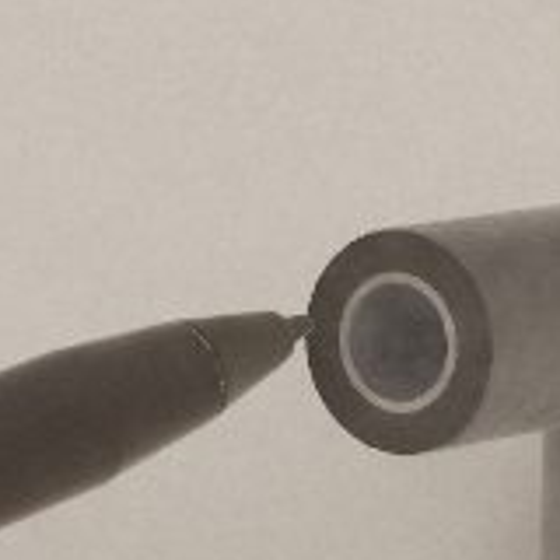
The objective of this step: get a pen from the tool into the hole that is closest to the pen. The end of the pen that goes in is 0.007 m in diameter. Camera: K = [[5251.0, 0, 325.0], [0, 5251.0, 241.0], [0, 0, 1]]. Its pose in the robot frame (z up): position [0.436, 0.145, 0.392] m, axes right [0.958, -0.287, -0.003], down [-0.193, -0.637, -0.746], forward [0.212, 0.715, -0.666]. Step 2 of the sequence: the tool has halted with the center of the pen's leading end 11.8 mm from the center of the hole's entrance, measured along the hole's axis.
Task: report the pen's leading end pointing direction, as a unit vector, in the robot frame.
[0.85, 0.46, -0.25]

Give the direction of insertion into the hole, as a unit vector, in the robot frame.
[0.73, 0.47, -0.49]

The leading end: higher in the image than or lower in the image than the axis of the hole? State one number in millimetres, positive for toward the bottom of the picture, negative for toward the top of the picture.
-2

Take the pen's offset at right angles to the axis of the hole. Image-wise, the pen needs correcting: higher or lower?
Lower

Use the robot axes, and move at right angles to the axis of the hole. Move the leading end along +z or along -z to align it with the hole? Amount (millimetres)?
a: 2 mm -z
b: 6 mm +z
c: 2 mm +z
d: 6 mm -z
a

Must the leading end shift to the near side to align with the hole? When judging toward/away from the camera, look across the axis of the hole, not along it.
No

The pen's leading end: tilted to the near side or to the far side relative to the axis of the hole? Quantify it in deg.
Near side, 12°

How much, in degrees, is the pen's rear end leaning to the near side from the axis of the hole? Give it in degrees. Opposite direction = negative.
-12

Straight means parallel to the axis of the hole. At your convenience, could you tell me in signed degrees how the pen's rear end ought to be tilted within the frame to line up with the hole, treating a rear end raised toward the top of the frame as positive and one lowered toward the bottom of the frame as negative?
+10°

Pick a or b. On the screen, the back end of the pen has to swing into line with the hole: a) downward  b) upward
b

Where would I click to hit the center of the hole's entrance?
[397, 342]

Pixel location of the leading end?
[311, 321]

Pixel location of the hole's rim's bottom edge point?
[407, 401]

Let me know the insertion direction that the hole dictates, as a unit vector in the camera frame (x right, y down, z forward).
[0.57, -0.08, 0.82]

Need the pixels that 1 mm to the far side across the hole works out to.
12.2

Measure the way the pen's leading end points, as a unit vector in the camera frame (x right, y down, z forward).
[0.68, -0.27, 0.68]

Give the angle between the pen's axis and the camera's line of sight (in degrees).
48°

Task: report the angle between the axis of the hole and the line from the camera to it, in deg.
34°

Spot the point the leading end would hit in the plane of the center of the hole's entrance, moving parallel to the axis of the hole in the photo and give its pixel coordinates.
[411, 305]

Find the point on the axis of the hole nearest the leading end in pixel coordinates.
[298, 359]
